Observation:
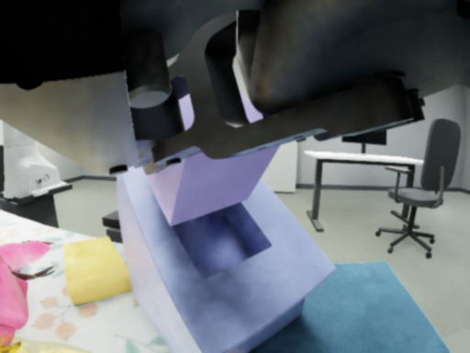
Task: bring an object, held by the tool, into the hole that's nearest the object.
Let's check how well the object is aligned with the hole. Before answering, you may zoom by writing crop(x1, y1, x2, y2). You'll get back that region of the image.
crop(0, 73, 280, 353)
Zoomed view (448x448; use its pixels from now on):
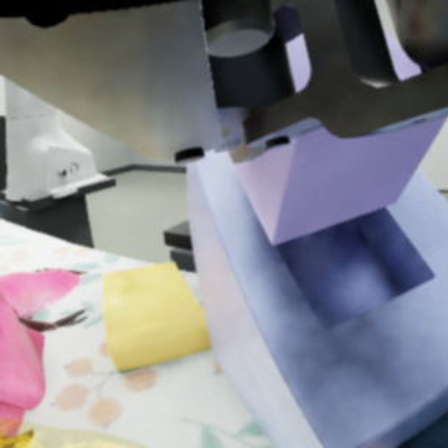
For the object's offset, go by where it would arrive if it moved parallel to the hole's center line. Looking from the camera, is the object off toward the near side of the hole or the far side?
Far side
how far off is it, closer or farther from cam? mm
farther, 14 mm
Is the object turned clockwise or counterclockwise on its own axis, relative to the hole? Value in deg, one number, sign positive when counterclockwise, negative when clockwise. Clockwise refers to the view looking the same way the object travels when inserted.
+1.4
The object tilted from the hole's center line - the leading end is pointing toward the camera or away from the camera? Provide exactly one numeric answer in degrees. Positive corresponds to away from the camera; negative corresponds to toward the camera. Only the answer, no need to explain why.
+5.7
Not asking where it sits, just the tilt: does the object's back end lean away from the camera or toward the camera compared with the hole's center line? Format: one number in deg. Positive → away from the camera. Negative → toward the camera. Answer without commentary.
-5.7
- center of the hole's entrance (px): (348, 245)
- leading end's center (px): (307, 169)
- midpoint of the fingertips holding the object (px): (317, 113)
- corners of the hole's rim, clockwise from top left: (256, 206), (368, 183), (438, 277), (320, 331)
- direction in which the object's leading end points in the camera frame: [-0.33, 0.66, 0.67]
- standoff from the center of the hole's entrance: 15 mm
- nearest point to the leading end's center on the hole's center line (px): (361, 220)
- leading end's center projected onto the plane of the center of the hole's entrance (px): (298, 195)
